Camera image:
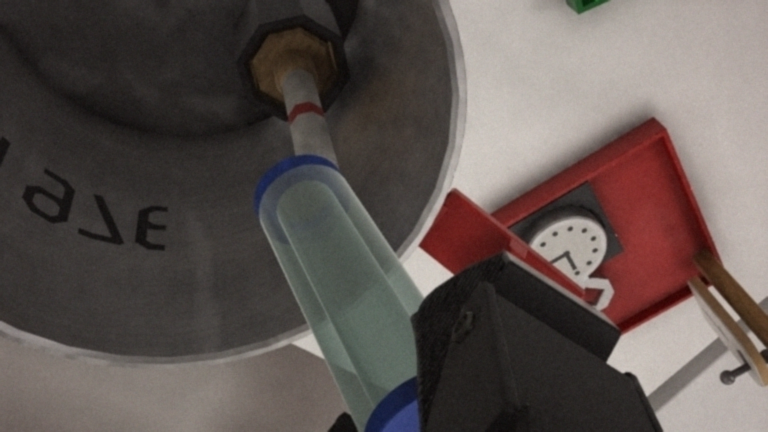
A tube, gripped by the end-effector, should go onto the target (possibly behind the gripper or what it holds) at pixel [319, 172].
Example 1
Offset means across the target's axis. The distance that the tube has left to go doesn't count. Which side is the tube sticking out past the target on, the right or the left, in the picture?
left

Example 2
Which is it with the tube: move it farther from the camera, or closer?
Move it closer to the camera, 1 mm.

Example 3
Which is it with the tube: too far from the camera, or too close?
Too far from the camera, 1 mm.

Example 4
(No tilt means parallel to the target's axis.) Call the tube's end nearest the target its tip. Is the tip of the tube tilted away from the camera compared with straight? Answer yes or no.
no

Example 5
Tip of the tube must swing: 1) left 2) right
2
